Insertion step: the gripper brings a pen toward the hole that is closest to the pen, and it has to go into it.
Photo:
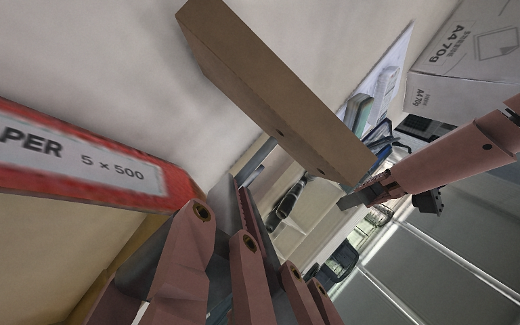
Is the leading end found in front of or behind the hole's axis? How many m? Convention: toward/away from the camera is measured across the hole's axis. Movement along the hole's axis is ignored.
Unclear from this view: probably between 0.0090 m in front and 0.0050 m behind. I'd look again from closer, or from another side.
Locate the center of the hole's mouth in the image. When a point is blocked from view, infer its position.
(279,132)
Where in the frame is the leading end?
(274,139)
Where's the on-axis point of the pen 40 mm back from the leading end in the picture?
(238,180)
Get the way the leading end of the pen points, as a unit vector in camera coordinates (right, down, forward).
[0.66, -0.75, 0.11]
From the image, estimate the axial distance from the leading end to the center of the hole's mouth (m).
0.0062 m
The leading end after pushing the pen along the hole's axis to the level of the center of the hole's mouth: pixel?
(280,133)
